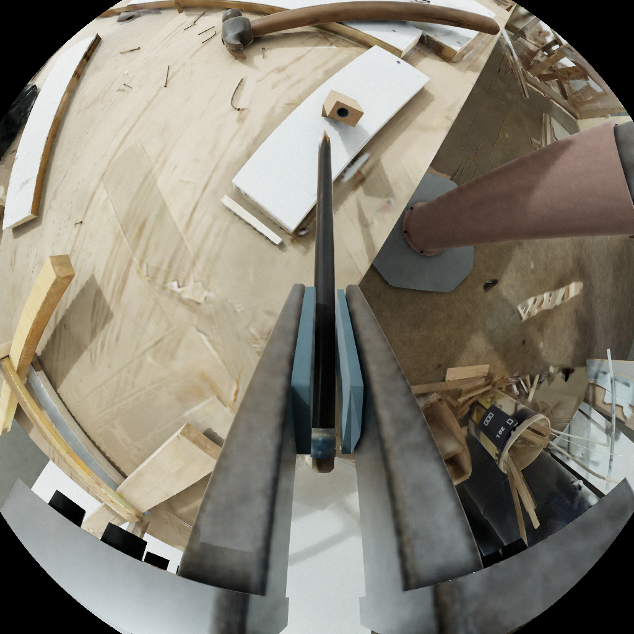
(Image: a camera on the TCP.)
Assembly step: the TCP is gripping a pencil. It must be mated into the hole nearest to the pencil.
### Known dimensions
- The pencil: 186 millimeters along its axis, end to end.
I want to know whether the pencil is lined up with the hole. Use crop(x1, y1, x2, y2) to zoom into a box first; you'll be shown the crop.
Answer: crop(270, 90, 370, 190)
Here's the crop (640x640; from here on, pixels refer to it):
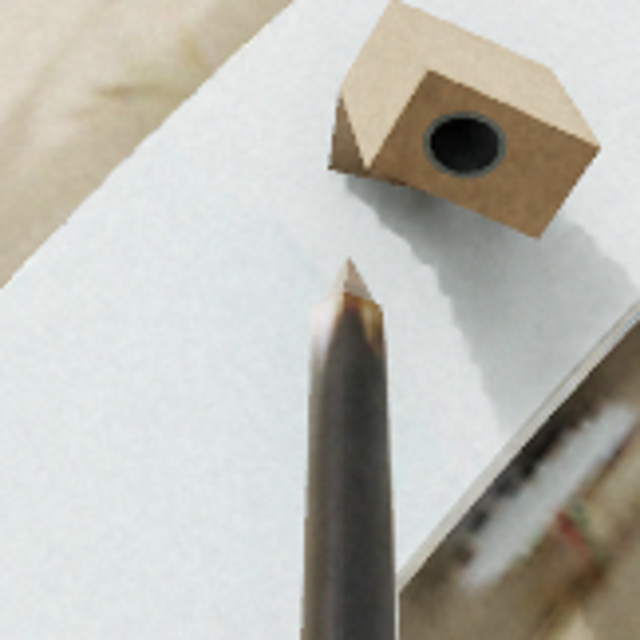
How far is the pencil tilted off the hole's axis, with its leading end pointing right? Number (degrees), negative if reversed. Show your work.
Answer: Leading end at (348, 260)
50 mm back along its center line: (349, 504)
If it were straight, that would be at (411, 504)
The difference has a component of 58.2 px left
At about 11.91 px/mm, that's 58.2 / 11.91 = 4.9 mm
Its back end leans asin(4.9 / 50) = 6° that way, so its leading end points right
=> +6
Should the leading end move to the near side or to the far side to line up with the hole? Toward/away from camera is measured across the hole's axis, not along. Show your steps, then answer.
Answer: Leading end at (348, 260), hole at (464, 145)
Gap along the axis ≈ 1.1 mm
Pushed straight in, it lands at (347, 256)
Its miss has a component of 75.5 px to the far side
Scale that way ≈ 8.13 px/mm
Offset = 75.5 / 8.13 = 9.3 mm
=> near side
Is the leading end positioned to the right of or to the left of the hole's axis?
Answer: left
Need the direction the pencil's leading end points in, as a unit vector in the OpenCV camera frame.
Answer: [0.02, -0.92, 0.39]
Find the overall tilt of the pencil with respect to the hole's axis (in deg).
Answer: 6
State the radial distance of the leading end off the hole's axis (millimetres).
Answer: 18.0
